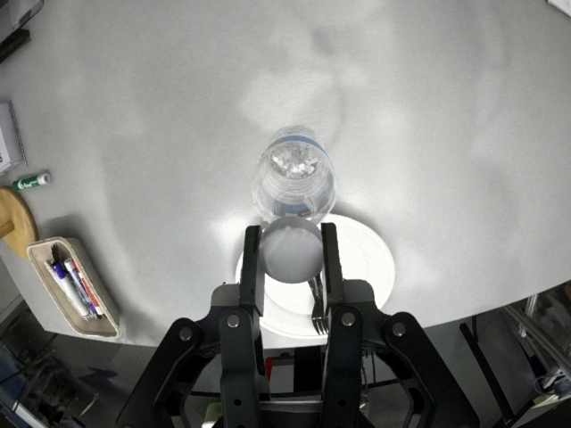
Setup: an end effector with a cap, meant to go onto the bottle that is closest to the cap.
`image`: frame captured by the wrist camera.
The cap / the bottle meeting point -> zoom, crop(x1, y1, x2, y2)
crop(230, 170, 350, 290)
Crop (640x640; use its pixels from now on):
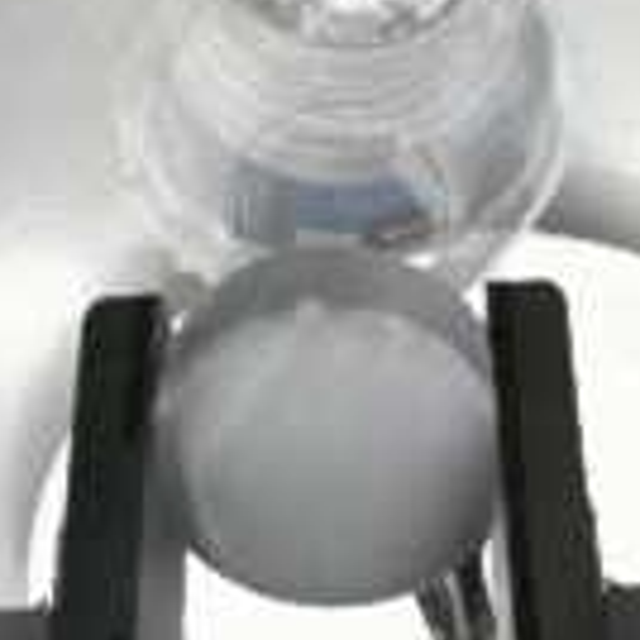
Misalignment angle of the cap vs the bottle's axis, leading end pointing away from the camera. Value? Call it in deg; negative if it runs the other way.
-1
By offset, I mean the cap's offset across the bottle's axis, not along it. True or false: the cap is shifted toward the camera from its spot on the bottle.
False
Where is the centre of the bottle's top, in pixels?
[338, 254]
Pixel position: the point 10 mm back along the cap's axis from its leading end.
[329, 457]
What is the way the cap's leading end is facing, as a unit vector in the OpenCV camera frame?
[0.05, -0.42, 0.91]
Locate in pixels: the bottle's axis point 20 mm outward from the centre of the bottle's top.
[334, 348]
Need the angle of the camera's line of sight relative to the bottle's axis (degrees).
25
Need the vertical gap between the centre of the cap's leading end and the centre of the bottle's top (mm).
25.5
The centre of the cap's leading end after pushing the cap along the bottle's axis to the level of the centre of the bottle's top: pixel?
[337, 268]
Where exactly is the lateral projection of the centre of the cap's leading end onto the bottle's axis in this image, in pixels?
[333, 378]
